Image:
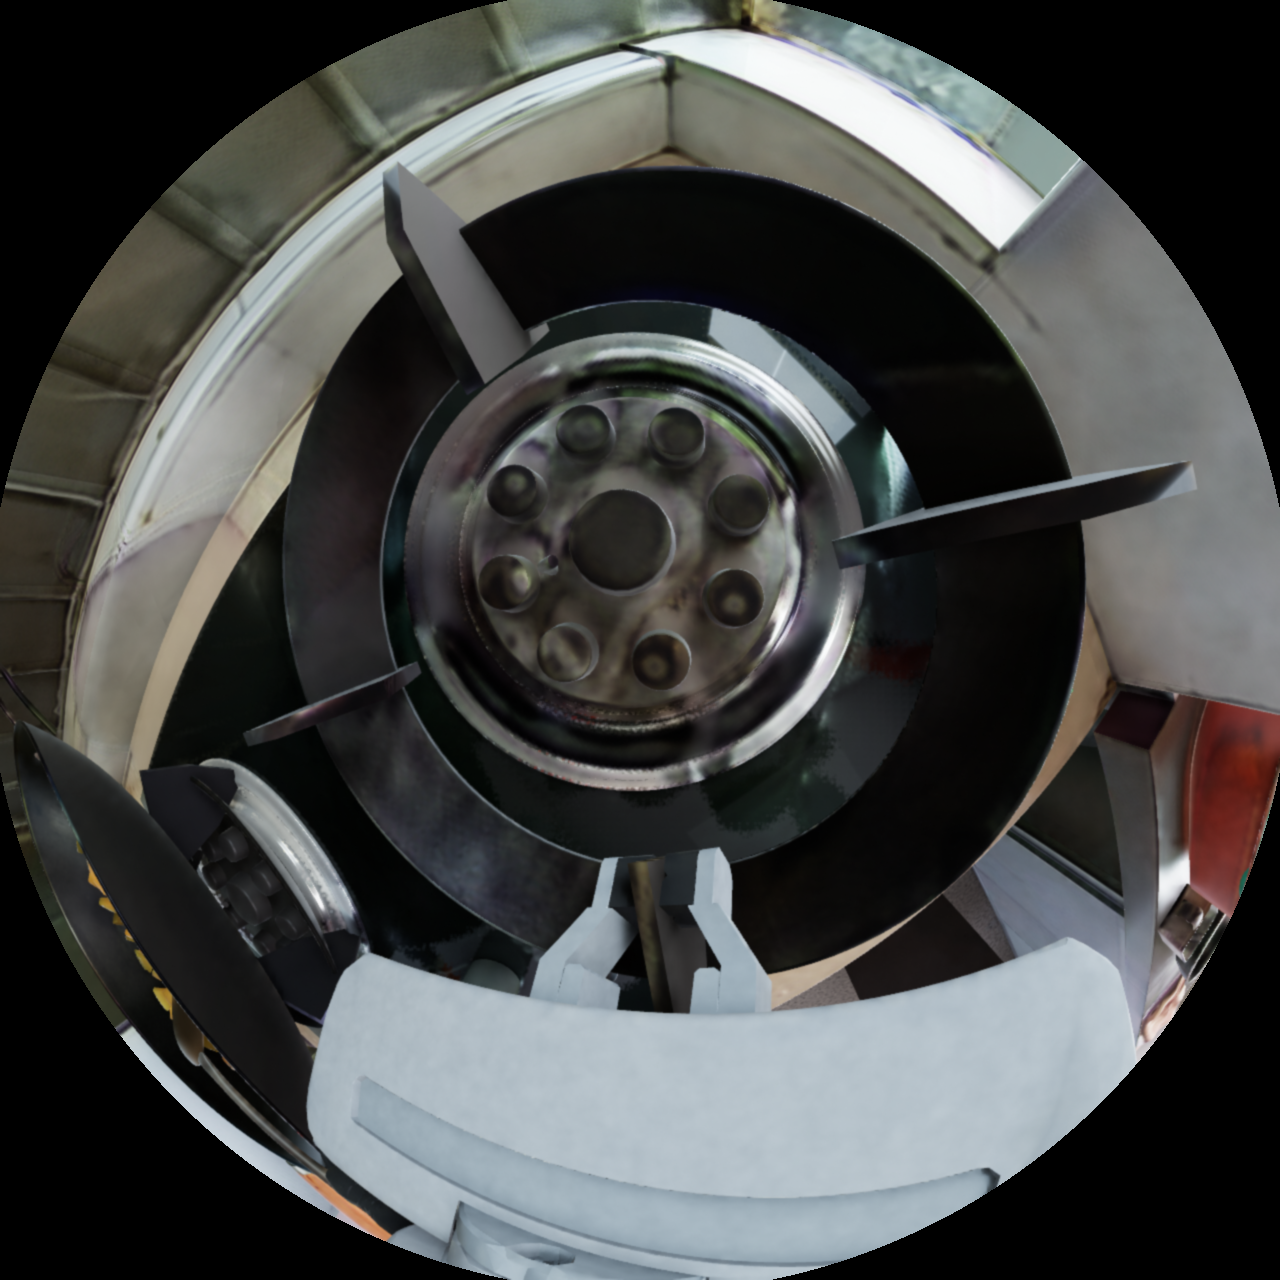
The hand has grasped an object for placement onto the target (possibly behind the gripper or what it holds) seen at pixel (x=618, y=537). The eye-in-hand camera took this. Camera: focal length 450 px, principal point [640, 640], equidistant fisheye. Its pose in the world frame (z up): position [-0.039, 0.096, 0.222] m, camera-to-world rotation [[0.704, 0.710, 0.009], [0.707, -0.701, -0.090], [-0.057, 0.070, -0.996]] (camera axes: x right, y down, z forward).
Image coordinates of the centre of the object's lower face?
[629, 599]

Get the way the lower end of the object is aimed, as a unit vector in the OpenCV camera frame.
[0.28, -0.23, 0.93]

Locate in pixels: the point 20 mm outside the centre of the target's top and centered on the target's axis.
[612, 529]

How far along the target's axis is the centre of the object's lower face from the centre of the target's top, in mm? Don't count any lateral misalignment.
Can't tell exactly when looking along the axis: probably 22 to 41 mm. A look from the side would settle it.

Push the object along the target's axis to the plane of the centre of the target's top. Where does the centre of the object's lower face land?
[636, 601]

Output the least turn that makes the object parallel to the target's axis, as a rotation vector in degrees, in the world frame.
[-16, 2, 0]

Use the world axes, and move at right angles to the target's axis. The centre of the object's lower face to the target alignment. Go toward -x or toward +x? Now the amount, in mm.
23.0 mm -x

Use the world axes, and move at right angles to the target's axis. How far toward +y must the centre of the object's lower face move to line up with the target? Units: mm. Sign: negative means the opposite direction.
12.8

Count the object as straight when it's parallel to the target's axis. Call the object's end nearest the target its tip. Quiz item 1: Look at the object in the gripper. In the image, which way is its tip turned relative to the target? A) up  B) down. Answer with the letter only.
A

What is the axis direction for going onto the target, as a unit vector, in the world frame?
[0.00, 0.00, -1.00]

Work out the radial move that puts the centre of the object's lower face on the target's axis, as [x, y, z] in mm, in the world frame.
[-23.0, 12.8, 0.0]

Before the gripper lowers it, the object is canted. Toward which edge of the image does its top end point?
Left

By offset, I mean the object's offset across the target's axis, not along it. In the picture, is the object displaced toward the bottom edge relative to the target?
Yes

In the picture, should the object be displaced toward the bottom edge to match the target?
No
